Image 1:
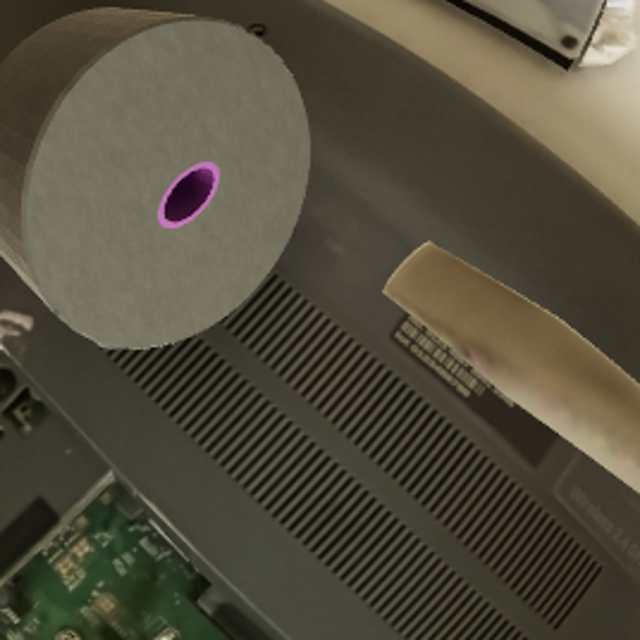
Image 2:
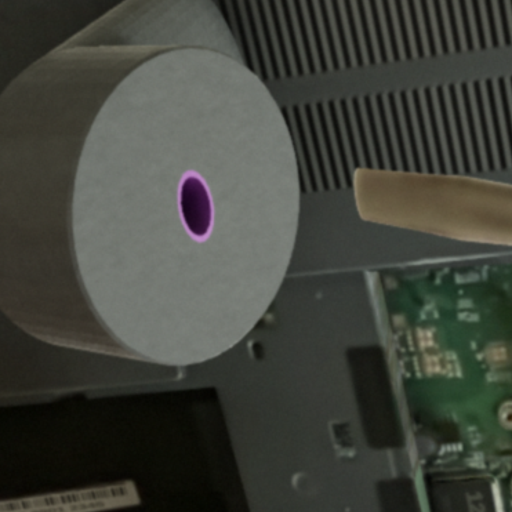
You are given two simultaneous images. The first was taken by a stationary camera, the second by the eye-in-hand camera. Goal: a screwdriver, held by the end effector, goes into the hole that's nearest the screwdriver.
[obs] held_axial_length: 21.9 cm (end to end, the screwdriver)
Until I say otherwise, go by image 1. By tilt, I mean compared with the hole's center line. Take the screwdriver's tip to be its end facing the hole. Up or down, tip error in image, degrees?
Up 5°

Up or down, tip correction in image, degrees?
Down 5°

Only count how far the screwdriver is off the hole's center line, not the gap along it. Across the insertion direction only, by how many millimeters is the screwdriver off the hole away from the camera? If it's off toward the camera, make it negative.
+1.2 mm

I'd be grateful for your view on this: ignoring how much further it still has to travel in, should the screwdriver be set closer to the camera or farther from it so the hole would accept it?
closer

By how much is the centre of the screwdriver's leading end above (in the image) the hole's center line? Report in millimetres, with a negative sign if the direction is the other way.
4.1

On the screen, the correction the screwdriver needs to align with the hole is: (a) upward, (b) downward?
(b) downward
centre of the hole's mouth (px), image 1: [189, 195]
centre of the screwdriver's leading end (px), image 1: [405, 266]
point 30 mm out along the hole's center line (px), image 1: [359, 286]
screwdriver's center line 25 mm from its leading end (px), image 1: [607, 410]
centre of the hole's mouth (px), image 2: [196, 206]
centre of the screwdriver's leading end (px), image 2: [358, 194]
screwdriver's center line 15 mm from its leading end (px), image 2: [453, 206]
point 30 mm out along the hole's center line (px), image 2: [350, 219]
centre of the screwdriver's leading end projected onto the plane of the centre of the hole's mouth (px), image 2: [186, 182]
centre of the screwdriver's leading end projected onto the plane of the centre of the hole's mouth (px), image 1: [208, 171]

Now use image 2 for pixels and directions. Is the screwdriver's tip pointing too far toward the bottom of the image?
No
